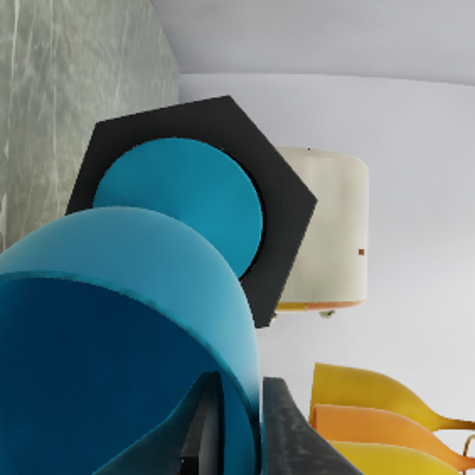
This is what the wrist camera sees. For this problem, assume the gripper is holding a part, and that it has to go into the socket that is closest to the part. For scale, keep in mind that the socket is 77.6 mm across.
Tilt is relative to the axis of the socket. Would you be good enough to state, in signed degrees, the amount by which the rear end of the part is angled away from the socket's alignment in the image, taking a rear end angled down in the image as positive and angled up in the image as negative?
+16°
